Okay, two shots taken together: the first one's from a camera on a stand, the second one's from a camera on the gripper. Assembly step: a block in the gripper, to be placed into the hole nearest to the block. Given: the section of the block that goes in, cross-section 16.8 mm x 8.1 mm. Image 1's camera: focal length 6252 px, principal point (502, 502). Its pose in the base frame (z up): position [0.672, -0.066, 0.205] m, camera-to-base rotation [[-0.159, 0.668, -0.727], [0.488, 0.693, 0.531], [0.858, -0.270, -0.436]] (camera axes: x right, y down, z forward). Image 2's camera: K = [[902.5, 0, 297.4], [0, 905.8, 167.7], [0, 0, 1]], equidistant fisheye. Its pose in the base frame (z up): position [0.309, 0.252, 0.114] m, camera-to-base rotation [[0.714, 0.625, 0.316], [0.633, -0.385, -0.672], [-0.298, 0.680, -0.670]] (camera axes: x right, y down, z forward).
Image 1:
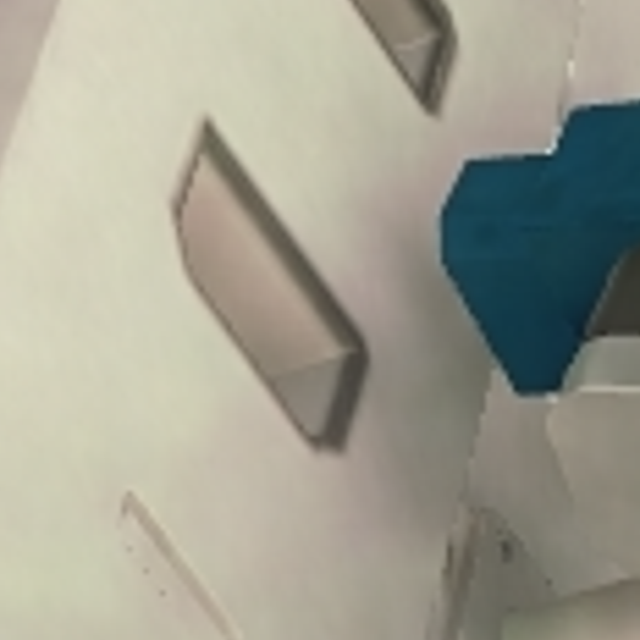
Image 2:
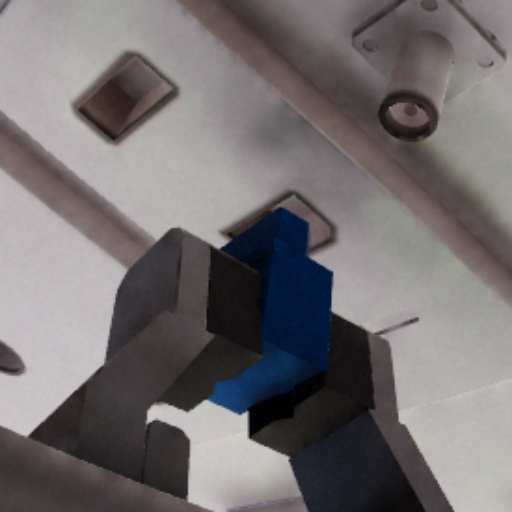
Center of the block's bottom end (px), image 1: (497, 288)
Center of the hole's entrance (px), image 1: (268, 298)
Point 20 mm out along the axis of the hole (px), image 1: (529, 210)
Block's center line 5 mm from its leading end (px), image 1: (561, 283)
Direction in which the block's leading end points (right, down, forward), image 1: [-0.86, 0.06, 0.51]
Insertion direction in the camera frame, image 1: [-0.86, 0.27, 0.44]
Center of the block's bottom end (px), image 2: (267, 239)
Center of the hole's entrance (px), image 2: (281, 235)
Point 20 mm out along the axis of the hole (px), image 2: (243, 323)
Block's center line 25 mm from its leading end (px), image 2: (249, 375)
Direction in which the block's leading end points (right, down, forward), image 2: [0.08, -0.74, 0.66]
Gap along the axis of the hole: 11 mm
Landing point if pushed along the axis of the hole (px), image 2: (287, 192)
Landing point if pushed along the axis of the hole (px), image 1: (359, 334)

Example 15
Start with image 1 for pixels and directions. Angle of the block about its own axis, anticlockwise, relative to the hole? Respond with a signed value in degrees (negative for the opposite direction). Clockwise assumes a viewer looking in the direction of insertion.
1

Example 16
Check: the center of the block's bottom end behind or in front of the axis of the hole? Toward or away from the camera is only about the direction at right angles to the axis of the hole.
Behind

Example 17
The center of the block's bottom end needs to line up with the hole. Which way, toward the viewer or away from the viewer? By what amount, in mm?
Toward, 11 mm

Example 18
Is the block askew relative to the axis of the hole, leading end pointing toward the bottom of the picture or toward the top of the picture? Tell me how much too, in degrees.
Up, 11°

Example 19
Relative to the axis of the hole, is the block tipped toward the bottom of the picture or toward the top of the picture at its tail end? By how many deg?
Down, 11°

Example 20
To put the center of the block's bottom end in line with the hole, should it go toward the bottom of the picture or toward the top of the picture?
Up

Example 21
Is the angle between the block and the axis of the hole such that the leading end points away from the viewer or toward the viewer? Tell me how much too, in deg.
Away, 6°

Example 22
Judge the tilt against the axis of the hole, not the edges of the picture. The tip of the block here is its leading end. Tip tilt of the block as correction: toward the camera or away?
As correction, the tip should be tilted 6° toward the camera.

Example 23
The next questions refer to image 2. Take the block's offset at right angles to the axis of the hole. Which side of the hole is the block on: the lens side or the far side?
the lens side
